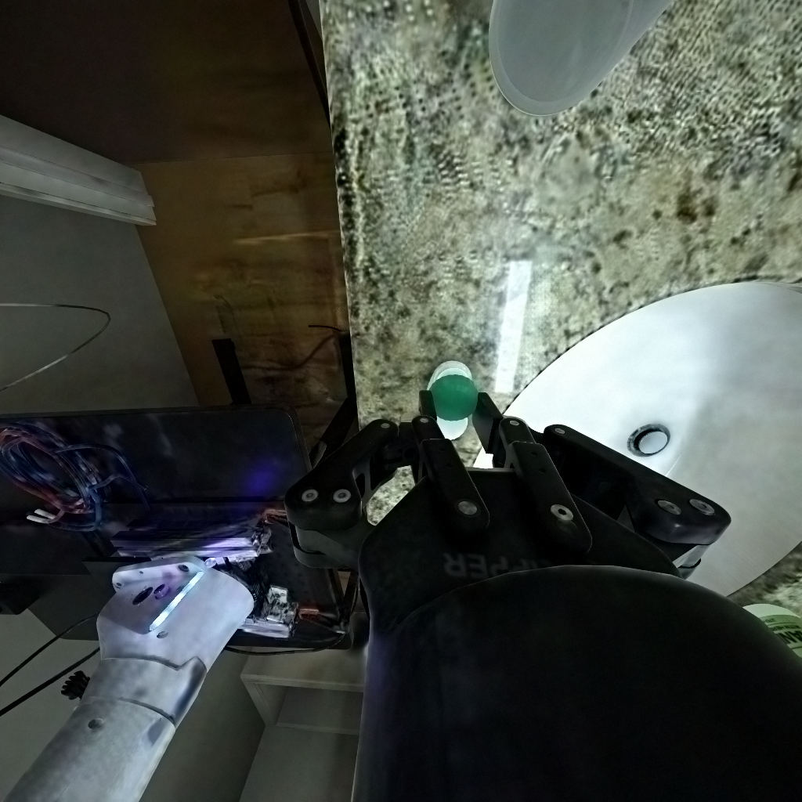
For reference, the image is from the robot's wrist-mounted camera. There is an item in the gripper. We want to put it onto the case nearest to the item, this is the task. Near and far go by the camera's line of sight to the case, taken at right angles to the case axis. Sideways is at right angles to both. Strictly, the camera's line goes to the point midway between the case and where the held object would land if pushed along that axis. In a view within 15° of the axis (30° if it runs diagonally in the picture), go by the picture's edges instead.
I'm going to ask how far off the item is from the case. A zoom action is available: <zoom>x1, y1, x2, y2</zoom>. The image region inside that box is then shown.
<zoom>410, 330, 510, 430</zoom>
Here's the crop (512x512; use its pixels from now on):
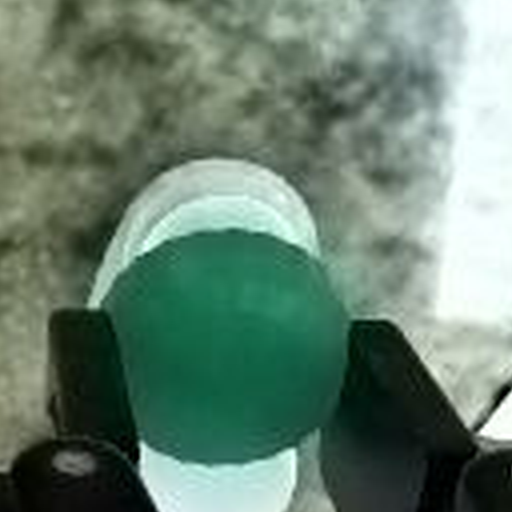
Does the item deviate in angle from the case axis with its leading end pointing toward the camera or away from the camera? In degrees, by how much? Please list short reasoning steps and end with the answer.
Leading end at (219, 334)
10 mm back along its center line: (225, 383)
If it were straight, that would be at (229, 366)
The difference has a component of 16.3 px away from the camera
At about 7.58 px/mm, that's 16.3 / 7.58 = 2.2 mm
Its back end leans asin(2.2 / 10) = 13° that way, so its leading end points toward the camera
Answer: Toward, 13°
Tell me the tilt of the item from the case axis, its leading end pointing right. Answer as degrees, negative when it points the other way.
6
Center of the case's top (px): (220, 276)
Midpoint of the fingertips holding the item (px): (214, 380)
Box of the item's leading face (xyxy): [92, 225, 349, 431]
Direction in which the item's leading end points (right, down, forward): [0.08, -0.60, 0.79]
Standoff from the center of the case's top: 24.0 mm
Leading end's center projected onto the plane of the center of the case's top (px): (200, 270)
